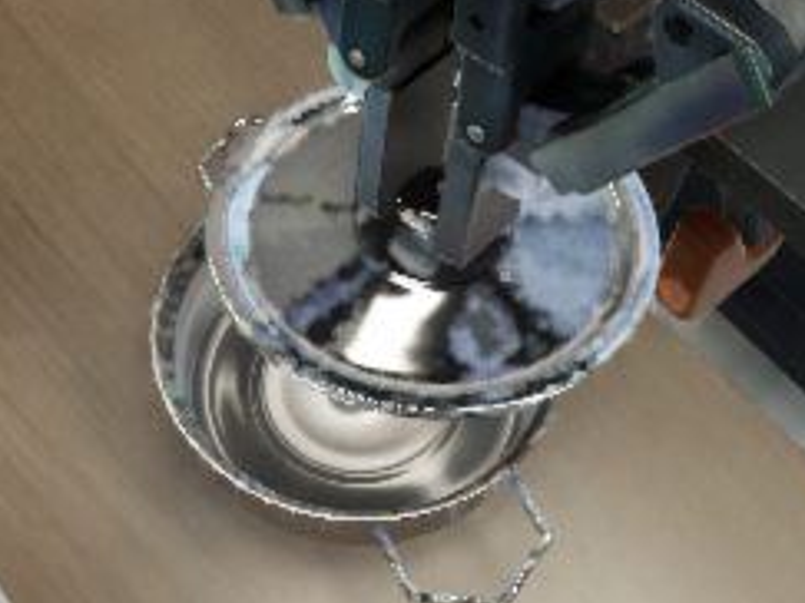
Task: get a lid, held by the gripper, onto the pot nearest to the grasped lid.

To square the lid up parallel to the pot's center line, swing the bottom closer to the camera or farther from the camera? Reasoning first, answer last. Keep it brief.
Bottom at (432, 233)
10 mm back along its center line: (435, 203)
If it were straight, that would be at (435, 207)
The difference has a component of 4.2 px farther from the camera
At about 3.84 px/mm, that's 4.2 / 3.84 = 1.1 mm
Its top leans asin(1.1 / 10) = 6° that way, so its bottom points closer to the camera
So: farther
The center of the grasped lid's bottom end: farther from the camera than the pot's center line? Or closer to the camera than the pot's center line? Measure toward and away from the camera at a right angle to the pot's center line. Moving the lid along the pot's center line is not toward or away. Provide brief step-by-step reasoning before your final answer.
Bottom at (432, 233), pot at (362, 326)
Gap along the axis ≈ 36.3 mm
Pushed straight on, it lands at (422, 319)
Its miss has a component of 12.7 px farther from the camera
Scale that way ≈ 3.62 px/mm
Offset = 12.7 / 3.62 = 3.5 mm
So: farther
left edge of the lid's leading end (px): (206, 215)
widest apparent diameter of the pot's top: 422 px
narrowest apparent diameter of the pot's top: 362 px
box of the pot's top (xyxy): [150, 157, 571, 520]
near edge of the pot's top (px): (343, 522)
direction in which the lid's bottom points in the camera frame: [-0.05, 0.62, 0.79]
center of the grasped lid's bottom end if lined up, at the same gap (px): (366, 241)
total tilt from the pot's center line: 6 deg
